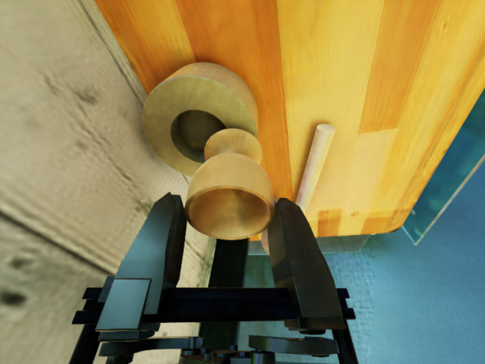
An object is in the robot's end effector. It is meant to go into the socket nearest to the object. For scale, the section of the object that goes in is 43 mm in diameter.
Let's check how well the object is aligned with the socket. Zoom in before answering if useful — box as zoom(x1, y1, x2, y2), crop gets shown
zoom(110, 50, 340, 280)
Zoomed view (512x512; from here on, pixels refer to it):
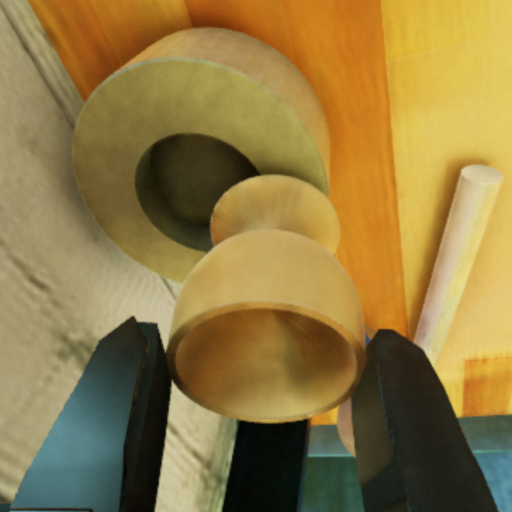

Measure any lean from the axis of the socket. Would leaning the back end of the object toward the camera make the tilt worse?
Yes

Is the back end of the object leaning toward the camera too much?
Yes

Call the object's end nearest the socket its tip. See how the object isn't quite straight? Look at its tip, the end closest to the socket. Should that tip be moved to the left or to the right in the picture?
Right

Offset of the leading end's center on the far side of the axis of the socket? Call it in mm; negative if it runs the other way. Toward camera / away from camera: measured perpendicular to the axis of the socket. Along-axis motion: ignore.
1

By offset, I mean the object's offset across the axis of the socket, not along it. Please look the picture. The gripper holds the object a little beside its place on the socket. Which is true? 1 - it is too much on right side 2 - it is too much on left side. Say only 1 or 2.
1
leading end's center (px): (275, 231)
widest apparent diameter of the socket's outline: 140 px
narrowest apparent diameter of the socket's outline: 111 px
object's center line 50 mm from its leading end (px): (268, 346)
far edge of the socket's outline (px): (191, 248)
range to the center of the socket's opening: 14.1 cm
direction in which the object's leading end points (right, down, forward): [0.00, -0.68, 0.73]
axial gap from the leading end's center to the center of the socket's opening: 3 mm
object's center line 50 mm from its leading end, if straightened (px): (254, 347)
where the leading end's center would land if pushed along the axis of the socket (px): (276, 226)
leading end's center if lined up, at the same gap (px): (200, 204)
